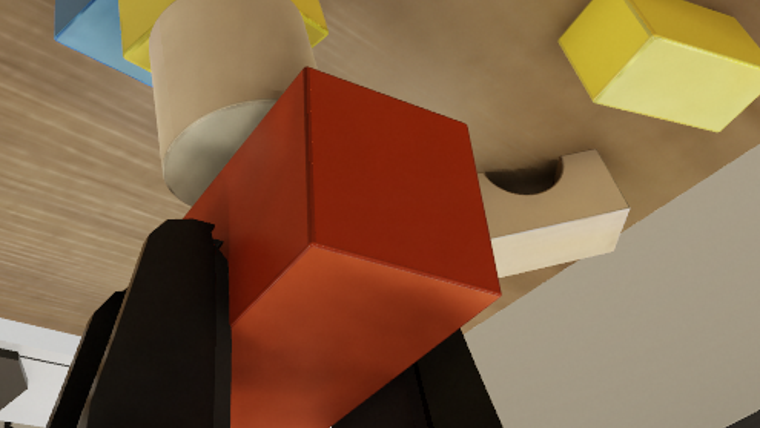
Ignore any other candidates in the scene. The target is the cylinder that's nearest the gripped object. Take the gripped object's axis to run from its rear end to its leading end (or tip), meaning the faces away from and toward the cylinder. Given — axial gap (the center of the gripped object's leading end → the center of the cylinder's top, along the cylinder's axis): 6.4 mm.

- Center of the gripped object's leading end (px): (292, 203)
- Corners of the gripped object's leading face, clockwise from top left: (303, 63), (470, 123), (284, 304), (139, 270)
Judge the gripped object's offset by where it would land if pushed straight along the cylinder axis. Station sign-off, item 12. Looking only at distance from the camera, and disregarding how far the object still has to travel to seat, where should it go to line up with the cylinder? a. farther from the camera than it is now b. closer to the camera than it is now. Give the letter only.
b
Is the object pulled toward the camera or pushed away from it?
pushed
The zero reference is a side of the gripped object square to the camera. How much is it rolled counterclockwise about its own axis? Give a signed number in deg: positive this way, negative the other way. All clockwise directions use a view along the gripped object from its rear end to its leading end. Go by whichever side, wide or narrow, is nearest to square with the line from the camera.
-29
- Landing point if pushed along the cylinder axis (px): (285, 172)
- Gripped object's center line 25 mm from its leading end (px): (295, 346)
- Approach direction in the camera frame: [-0.23, -0.66, 0.71]
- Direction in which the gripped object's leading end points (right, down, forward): [-0.07, -0.68, 0.73]
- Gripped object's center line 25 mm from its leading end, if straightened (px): (323, 342)
